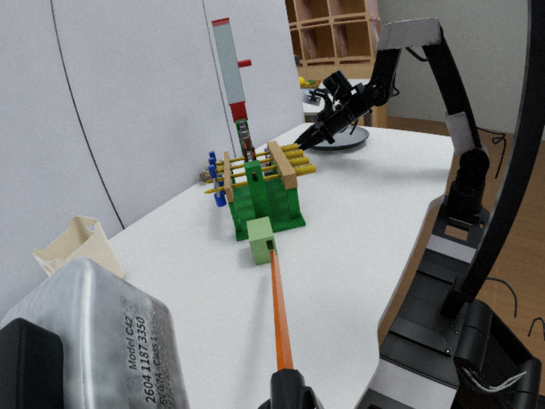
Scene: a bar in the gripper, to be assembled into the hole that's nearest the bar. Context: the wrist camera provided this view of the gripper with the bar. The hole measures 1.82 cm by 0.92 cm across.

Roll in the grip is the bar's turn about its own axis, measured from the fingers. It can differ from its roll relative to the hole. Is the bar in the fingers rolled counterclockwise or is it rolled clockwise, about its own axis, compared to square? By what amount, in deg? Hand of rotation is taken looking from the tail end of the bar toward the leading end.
Can't tell exactly from this view: somewhere between 18 degrees clockwise and 15 degrees counterclockwise. A closer look or another angle would help.
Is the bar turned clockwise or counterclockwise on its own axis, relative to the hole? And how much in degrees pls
Unclear from this view: probably between 7 degrees counterclockwise and 39 degrees counterclockwise. I'd look again from closer, or from another side.
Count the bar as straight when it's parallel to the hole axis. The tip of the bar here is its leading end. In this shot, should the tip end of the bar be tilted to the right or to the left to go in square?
It should be tilted to the left.
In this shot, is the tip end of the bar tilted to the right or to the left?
It's tilted to the right.
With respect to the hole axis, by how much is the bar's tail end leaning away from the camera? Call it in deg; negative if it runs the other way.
-21
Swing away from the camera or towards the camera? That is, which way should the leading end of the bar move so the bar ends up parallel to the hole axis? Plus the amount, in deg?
Towards, 21 degrees
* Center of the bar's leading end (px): (273, 251)
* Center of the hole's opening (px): (270, 245)
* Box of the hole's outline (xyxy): [265, 239, 274, 250]
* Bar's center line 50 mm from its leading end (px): (275, 263)
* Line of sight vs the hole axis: 38 degrees
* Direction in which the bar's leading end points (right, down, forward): [-0.03, -0.16, 0.99]
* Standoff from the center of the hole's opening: 19 mm
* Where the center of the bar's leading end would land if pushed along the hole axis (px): (271, 243)
